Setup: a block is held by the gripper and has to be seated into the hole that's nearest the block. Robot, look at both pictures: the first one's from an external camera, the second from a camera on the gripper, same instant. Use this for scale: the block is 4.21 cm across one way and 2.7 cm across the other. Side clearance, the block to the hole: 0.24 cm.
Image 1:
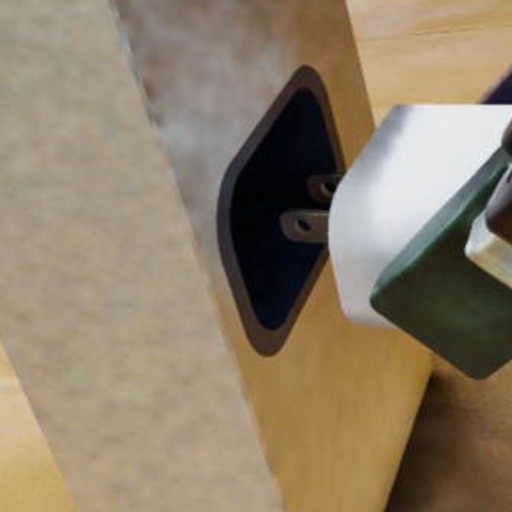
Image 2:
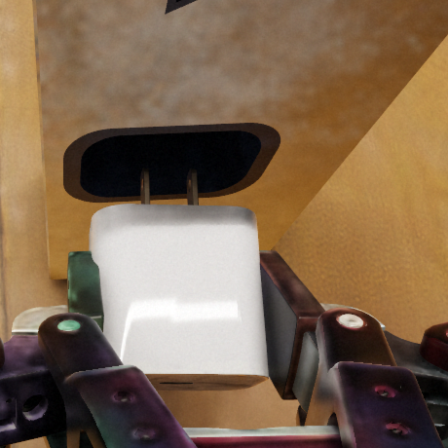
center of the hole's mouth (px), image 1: (290, 203)
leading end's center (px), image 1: (296, 204)
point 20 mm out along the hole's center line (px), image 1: (395, 202)
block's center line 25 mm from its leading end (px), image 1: (427, 212)
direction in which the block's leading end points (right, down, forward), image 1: [-0.87, -0.02, 0.49]
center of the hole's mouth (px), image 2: (167, 166)
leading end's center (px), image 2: (167, 171)
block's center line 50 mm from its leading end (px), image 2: (175, 353)
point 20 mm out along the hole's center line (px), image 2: (175, 235)
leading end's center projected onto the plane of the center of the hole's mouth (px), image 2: (167, 167)
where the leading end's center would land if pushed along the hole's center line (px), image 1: (291, 204)
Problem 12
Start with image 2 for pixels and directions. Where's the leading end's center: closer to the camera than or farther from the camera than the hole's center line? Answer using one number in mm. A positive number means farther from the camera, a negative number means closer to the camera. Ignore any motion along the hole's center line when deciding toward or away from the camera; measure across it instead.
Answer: 0
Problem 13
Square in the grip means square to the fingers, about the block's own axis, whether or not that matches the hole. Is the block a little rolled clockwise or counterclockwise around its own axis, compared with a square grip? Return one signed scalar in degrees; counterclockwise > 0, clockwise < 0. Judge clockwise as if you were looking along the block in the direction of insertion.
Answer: -1
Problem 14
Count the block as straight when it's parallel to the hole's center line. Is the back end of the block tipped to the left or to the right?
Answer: left
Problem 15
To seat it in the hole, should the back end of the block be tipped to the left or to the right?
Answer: right
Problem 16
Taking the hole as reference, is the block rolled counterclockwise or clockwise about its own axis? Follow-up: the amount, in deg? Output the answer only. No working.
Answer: clockwise, 1 degree
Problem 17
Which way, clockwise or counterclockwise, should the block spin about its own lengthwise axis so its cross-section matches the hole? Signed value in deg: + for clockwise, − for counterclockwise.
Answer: -1
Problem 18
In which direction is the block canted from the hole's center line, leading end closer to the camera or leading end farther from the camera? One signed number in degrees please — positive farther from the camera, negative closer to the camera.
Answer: -1
